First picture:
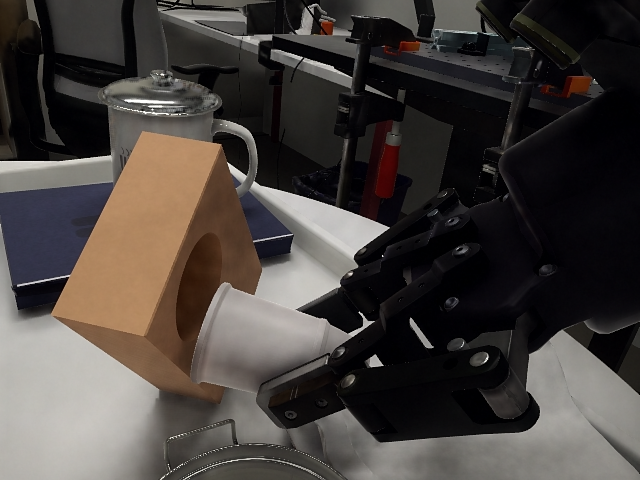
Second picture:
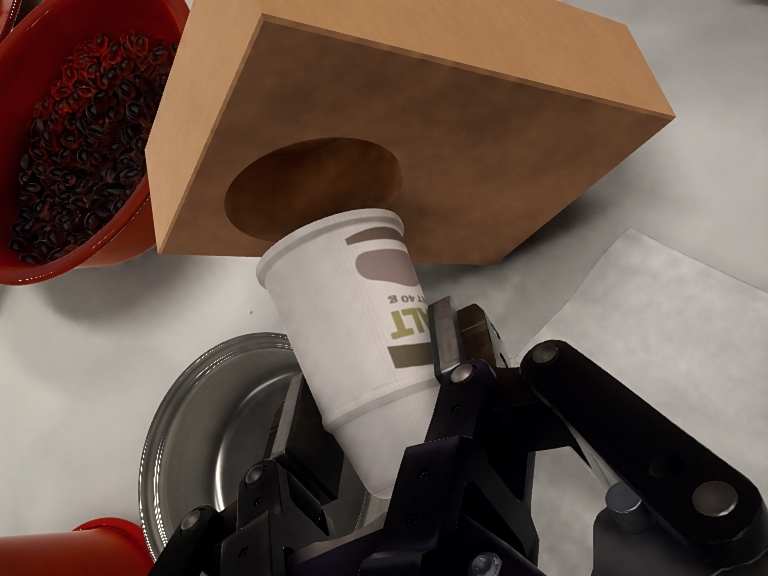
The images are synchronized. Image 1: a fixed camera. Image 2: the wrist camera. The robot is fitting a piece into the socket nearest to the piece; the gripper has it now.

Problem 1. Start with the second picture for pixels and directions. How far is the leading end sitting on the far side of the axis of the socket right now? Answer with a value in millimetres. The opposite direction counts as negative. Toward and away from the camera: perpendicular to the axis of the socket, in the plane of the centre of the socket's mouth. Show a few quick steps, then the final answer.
The second picture: leading end at (329,249), socket at (316,196)
The first picture: leading end at (209,331), socket at (201,287)
Let g be the gap along the axis, d the offset away from the second picture's camera, and s the offset to the right in the second picture
s ≈ 0.1 mm
In the second picture it looks 16.1 mm out along the axis: 0.84 g + 0.54 d = 16.1
In the first picture it looks 18.5 mm across the axis (down is positive): 0.98 d - 0.22 s = 18.5
Solving: g = 7.0 mm, d = 18.9 mm
Answer: 18.9
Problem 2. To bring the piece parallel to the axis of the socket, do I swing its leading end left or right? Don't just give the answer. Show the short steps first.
Leading end at (329,249)
50 mm back along its center line: (392,406)
If it were straight, that would be at (369,410)
The difference has a component of 23.5 px right
At about 3.7 px/mm, that's 23.5 / 3.7 = 6.4 mm
Its back end leans asin(6.4 / 50) = 7° that way, so its leading end points left
Answer: Right
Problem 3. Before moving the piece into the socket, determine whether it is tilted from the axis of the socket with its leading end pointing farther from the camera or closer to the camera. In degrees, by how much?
6° closer
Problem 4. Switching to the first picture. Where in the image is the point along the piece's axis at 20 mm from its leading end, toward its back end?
(252,343)
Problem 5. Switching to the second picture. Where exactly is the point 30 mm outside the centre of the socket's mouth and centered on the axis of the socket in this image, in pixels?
(339,293)
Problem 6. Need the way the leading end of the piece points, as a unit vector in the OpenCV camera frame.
[-0.37, -0.88, 0.29]
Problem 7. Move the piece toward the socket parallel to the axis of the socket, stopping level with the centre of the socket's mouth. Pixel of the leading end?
(324,229)
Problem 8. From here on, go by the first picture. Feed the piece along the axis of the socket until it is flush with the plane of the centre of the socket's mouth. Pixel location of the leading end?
(194,328)
